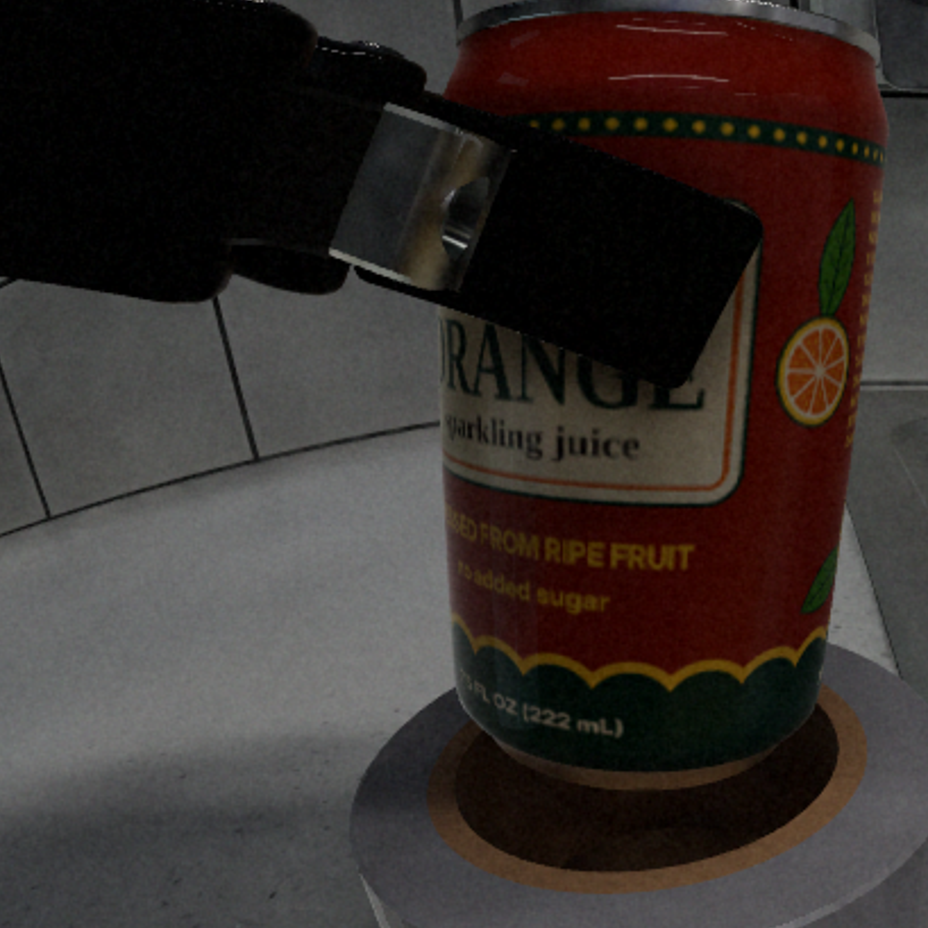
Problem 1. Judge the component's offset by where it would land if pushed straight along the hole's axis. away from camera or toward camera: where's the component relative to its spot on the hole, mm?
away from camera, 2.9 mm
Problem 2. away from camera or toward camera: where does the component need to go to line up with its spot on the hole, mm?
toward camera, 2.9 mm
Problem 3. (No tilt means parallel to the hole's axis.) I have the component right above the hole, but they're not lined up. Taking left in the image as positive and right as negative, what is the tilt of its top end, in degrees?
-8°
